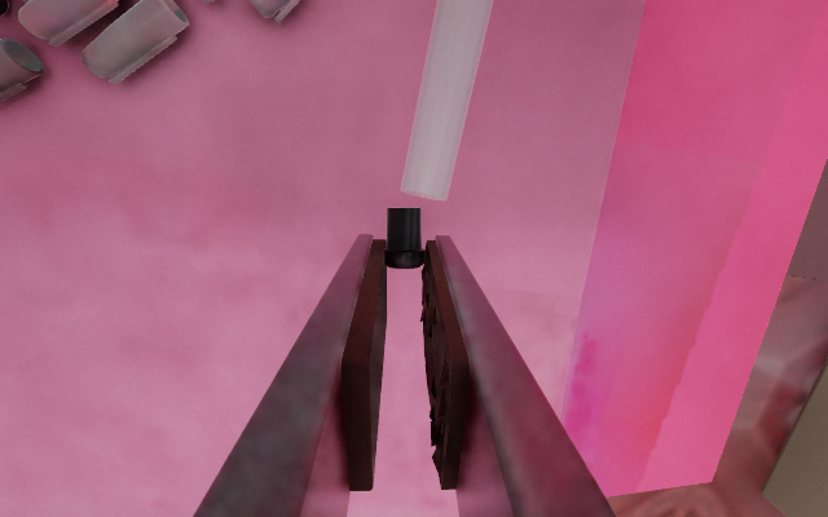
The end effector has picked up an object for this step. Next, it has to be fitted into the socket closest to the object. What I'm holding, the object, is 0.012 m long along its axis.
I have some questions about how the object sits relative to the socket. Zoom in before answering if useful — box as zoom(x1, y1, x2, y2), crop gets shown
zoom(330, 150, 460, 280)
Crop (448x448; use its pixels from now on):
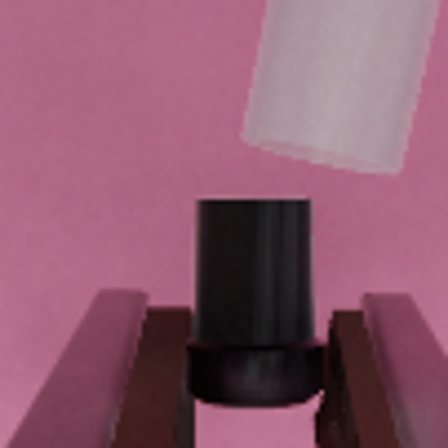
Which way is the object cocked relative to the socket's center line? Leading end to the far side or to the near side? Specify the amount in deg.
8 degrees to the far side
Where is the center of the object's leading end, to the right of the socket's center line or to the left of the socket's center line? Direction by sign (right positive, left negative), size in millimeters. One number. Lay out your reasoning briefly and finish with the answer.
Leading end at (254, 198), socket at (320, 155)
Gap along the axis ≈ 3.3 mm
Pushed straight in, it lands at (265, 144)
Its miss has a component of 56.9 px left
Scale that way ≈ 17.1 px/mm
Offset = 56.9 / 17.1 = 3.3 mm
Answer: -3.3
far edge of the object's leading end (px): (257, 198)
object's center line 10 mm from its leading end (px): (255, 366)
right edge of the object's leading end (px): (314, 198)
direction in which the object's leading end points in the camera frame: [0.00, -0.99, -0.15]
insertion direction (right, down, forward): [0.20, -0.94, -0.28]
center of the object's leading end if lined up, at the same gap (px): (309, 209)
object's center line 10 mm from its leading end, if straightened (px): (222, 358)
